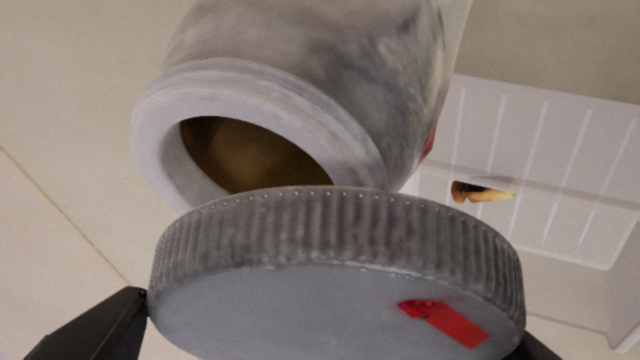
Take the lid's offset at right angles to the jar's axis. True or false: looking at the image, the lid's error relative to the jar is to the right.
True

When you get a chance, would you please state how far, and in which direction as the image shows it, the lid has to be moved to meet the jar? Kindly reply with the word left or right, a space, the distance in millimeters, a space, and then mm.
left 18.2 mm

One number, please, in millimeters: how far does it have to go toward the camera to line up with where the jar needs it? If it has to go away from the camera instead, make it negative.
-9.1 mm

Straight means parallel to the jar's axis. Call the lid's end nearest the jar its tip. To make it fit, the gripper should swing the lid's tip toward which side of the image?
Right

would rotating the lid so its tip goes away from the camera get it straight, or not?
yes

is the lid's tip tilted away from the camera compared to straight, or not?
no

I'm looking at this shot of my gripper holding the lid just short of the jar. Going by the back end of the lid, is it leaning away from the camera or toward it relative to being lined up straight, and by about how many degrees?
Away from the camera, 2°
